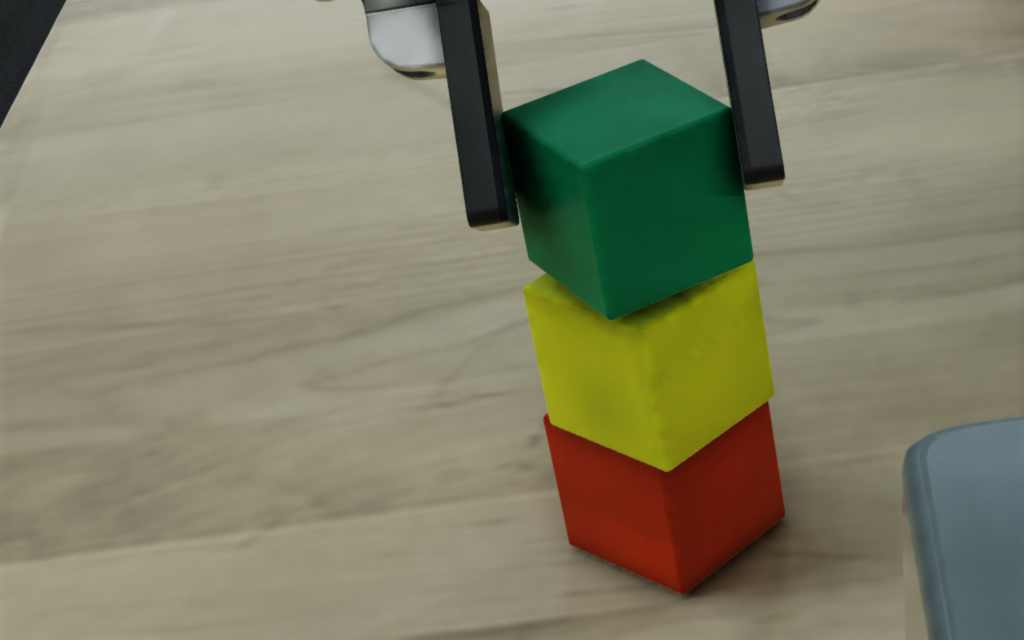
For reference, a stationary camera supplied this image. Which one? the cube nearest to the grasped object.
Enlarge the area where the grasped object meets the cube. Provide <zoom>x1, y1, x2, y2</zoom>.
<zoom>410, 80, 780, 450</zoom>
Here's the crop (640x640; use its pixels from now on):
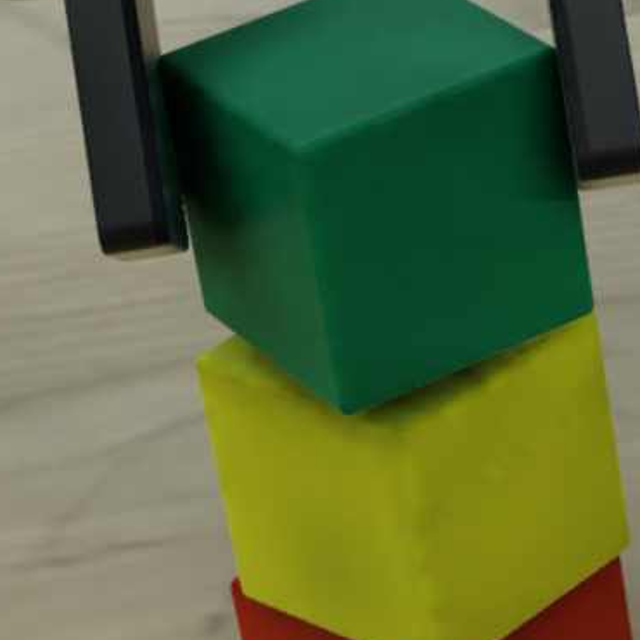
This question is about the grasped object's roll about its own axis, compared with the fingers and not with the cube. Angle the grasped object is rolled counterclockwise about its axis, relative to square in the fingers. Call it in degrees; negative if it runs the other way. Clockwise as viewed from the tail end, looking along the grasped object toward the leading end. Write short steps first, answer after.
Across its leading end, its midline runs from (271, 366) to (520, 263)
Square in the fingers, that would run from (254, 335) to (541, 292)
So it's rolled about 28° counterclockwise
Answer: 28
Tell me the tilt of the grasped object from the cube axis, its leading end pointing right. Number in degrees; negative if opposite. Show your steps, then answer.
Leading end at (397, 314)
20 mm back along its center line: (366, 135)
If it were straight, that would be at (365, 136)
The difference has a component of 1.5 px right
At about 10.28 px/mm, that's 1.5 / 10.28 = 0.1 mm
Its tail end leans asin(0.1 / 20) = 0° that way
Answer: 0
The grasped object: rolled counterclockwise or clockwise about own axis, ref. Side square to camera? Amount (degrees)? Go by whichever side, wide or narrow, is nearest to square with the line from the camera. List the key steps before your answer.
Across its leading end, its midline runs from (271, 366) to (520, 263)
Square to the camera, that would run from (254, 338) to (540, 289)
So it's rolled about 26° counterclockwise
Answer: counterclockwise, 26°
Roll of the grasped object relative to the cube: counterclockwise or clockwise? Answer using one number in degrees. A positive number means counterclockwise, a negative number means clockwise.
-16
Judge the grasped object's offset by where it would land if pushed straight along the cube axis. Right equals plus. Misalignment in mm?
0.7 mm
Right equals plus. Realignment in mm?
-0.7 mm
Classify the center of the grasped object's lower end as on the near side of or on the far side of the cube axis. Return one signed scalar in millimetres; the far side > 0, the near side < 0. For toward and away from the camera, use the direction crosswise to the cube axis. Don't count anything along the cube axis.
-1.6
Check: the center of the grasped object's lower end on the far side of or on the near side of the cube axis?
near side
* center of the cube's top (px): (392, 329)
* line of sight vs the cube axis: 61°
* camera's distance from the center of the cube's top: 40.9 cm
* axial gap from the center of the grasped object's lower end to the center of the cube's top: 2.6 mm
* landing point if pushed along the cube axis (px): (401, 336)
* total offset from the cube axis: 1.7 mm
